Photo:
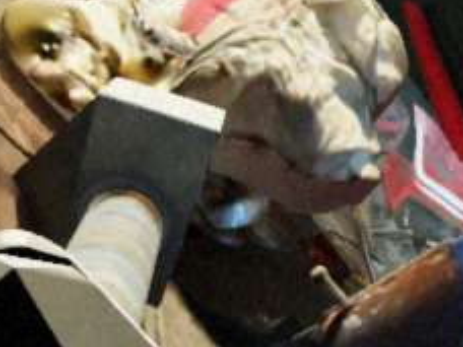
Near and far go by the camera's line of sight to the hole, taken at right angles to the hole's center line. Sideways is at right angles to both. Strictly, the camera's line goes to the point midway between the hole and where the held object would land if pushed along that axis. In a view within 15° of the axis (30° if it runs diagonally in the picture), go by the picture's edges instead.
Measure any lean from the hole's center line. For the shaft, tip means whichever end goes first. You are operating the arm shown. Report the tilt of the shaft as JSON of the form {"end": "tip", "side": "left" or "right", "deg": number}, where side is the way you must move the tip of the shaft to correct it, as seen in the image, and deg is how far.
{"end": "tip", "side": "right", "deg": 2.9}
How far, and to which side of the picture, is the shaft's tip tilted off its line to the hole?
2.9° to the left
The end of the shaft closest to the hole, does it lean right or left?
It leans left.
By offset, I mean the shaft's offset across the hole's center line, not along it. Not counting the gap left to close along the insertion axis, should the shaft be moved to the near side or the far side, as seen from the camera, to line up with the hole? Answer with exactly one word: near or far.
far
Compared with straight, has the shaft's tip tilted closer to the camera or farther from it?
Farther from the camera.
